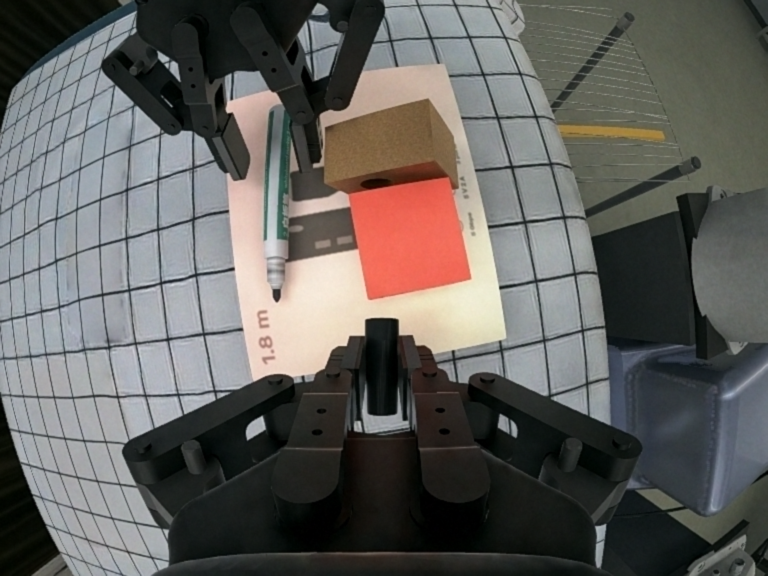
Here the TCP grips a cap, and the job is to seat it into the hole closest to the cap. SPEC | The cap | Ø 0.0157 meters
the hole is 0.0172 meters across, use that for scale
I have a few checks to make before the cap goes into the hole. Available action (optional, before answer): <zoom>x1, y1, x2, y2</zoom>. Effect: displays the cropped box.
<zoom>180, 80, 520, 420</zoom>
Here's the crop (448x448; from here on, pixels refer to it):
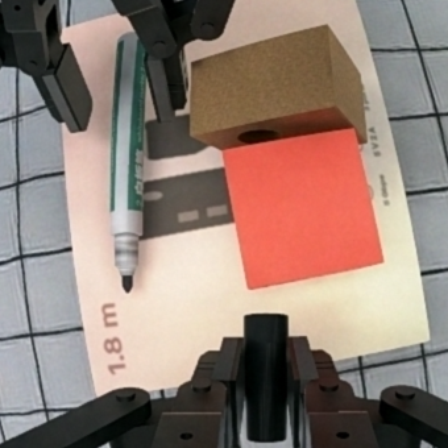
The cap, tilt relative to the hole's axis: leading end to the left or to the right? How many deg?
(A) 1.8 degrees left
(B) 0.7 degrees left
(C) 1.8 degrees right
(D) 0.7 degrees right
C
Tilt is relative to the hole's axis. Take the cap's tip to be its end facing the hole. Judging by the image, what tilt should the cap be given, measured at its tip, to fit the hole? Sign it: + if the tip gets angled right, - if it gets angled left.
-1.8°
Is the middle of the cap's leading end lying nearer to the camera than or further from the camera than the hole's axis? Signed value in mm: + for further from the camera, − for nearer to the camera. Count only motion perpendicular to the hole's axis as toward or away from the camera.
-10
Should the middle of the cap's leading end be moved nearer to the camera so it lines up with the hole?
no
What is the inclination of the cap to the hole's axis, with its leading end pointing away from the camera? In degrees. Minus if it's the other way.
9.9
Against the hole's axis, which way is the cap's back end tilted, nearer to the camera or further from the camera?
nearer
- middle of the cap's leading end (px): [266, 315]
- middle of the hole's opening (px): [259, 137]
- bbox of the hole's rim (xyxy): [237, 129, 281, 144]
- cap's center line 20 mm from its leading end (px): [266, 373]
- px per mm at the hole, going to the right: 2.6
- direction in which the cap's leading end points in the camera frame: [-0.01, -0.98, 0.21]
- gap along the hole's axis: 68 mm
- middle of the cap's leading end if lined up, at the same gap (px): [266, 314]
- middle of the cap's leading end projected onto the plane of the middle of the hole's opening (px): [259, 128]
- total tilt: 10.1 degrees
